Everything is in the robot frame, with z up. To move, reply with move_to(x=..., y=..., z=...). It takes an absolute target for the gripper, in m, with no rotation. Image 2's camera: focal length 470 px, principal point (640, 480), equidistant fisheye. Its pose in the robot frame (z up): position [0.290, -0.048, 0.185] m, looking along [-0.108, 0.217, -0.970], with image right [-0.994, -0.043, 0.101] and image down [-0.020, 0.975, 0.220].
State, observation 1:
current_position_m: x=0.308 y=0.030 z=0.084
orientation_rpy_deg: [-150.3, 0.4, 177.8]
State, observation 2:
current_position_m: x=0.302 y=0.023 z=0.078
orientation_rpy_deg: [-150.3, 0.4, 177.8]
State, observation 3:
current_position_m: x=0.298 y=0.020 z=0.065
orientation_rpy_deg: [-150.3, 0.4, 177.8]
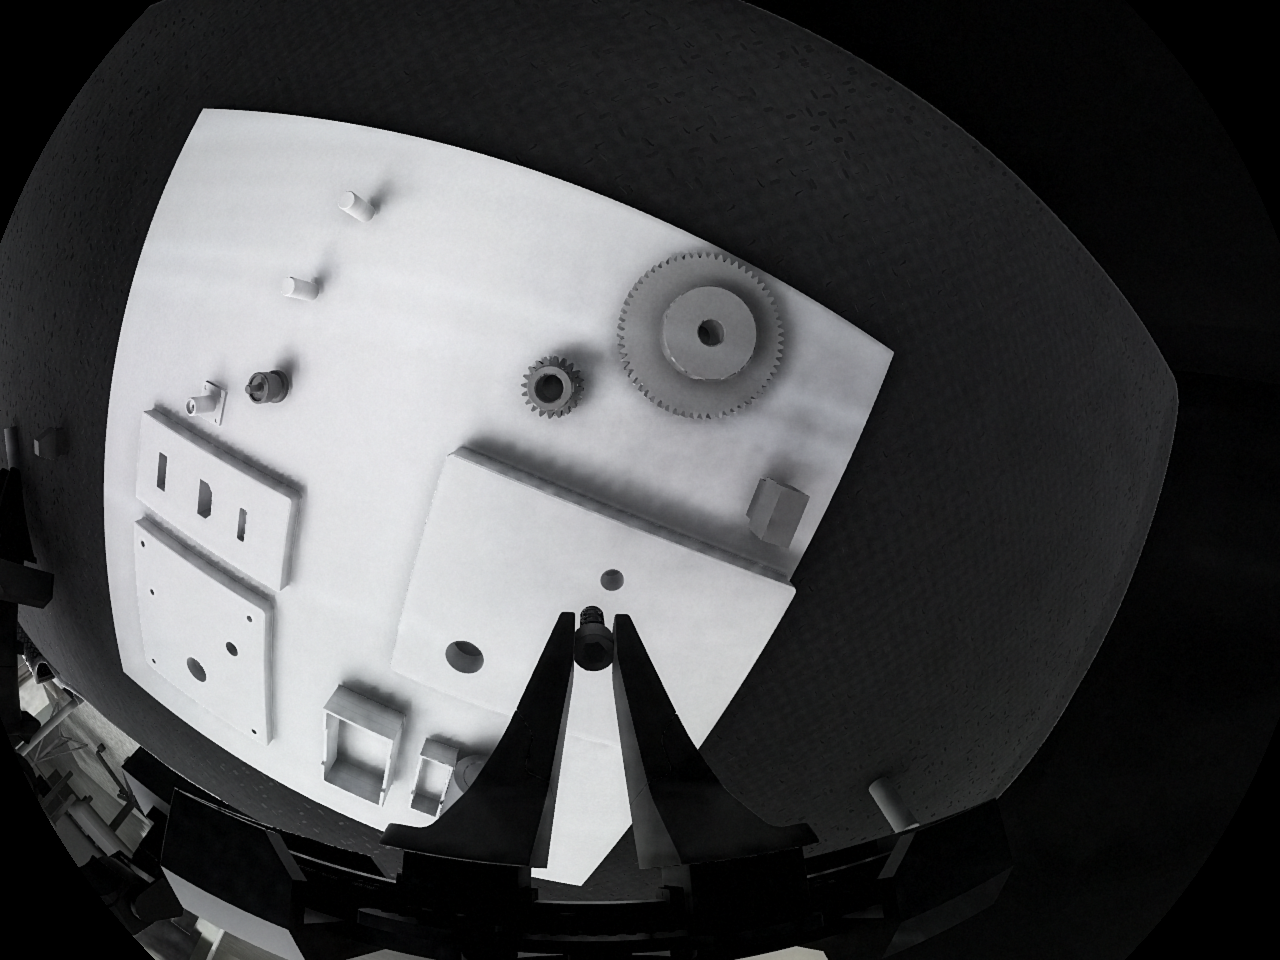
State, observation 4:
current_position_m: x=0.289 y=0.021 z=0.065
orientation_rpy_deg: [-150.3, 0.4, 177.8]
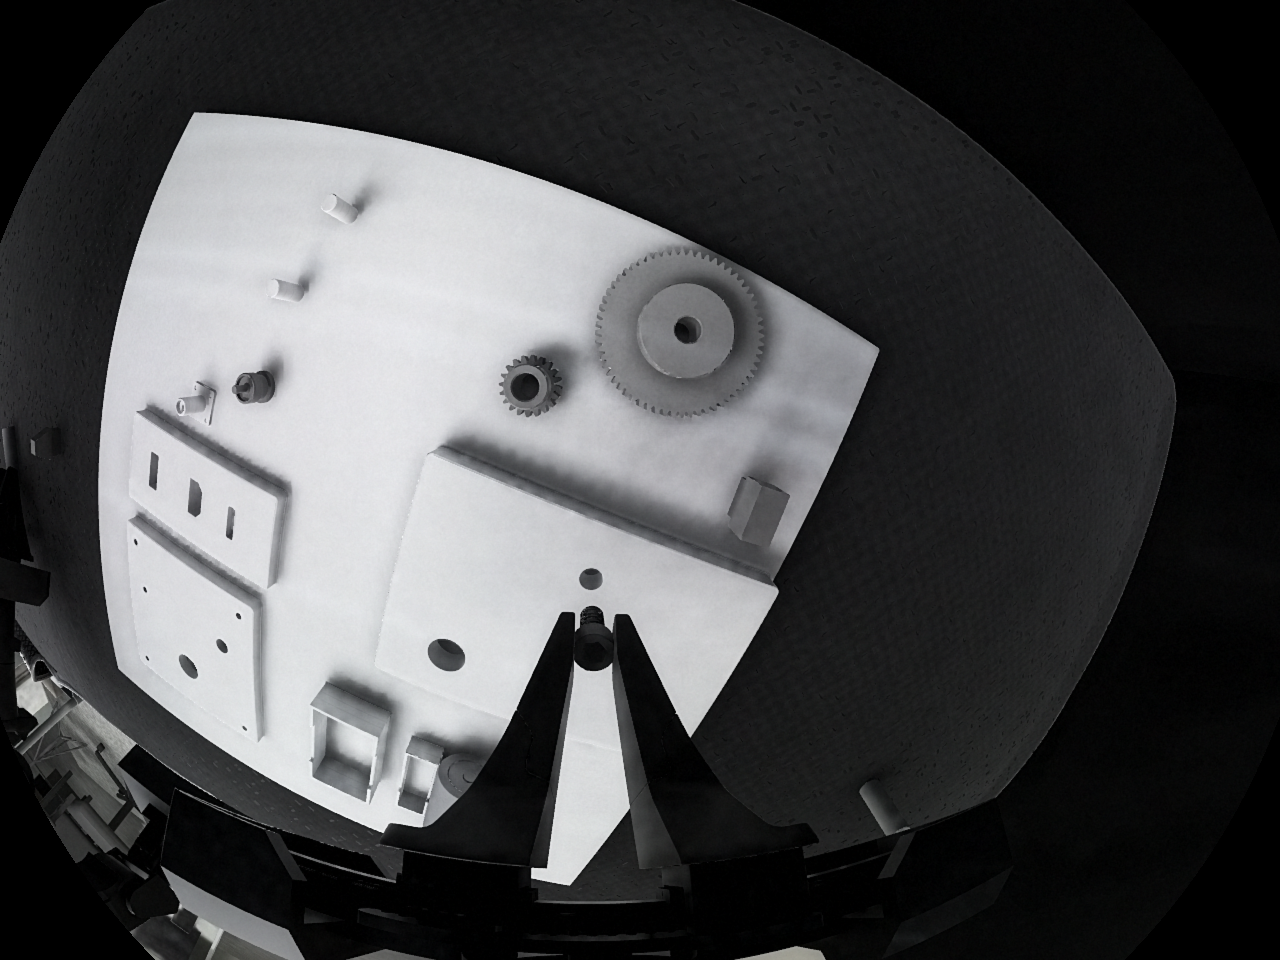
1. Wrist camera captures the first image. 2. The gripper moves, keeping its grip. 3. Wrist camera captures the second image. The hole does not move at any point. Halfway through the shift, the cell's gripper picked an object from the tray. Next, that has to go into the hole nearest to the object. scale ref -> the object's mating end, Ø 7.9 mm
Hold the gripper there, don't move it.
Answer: move_to(x=0.289, y=0.021, z=0.065)

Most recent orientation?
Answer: [-150.3, 0.4, 177.8]
